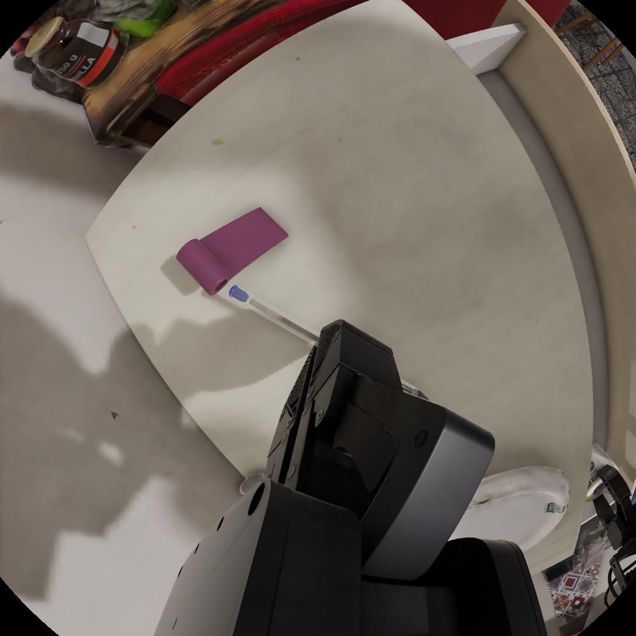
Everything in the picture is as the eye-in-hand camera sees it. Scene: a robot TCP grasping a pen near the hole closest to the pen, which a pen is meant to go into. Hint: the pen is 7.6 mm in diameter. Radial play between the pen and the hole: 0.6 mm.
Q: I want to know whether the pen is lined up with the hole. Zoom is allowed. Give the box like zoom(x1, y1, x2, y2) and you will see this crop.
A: zoom(200, 240, 300, 340)
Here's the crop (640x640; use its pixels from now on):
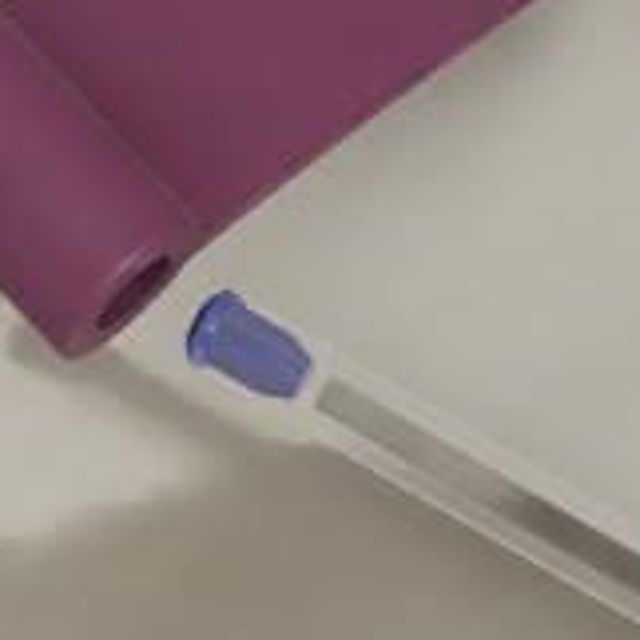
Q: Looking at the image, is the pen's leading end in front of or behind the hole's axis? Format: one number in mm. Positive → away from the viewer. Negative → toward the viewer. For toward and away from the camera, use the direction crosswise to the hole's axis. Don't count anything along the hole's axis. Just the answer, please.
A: 7.0
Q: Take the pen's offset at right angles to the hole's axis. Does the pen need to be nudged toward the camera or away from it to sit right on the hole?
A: Toward it
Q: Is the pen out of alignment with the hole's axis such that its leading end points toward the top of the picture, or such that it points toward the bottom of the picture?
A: Down
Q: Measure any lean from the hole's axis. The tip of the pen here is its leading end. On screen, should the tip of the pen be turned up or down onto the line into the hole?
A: up
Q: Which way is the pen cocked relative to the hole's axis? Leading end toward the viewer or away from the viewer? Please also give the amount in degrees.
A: 2.0° away
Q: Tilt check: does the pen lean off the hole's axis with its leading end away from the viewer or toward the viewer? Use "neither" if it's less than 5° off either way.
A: neither
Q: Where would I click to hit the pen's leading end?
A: [200, 320]
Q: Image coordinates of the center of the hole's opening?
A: [133, 293]
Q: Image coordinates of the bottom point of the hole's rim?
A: [96, 329]
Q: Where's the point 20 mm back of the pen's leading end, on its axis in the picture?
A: [390, 431]
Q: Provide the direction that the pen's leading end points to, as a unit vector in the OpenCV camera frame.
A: [-0.86, -0.50, -0.10]
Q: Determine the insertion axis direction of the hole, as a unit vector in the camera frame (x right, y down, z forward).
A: [-0.70, -0.71, -0.10]
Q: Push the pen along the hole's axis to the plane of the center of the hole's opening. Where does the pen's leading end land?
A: [165, 284]
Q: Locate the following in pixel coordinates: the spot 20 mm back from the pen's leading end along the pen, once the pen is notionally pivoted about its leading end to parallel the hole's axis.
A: [354, 479]
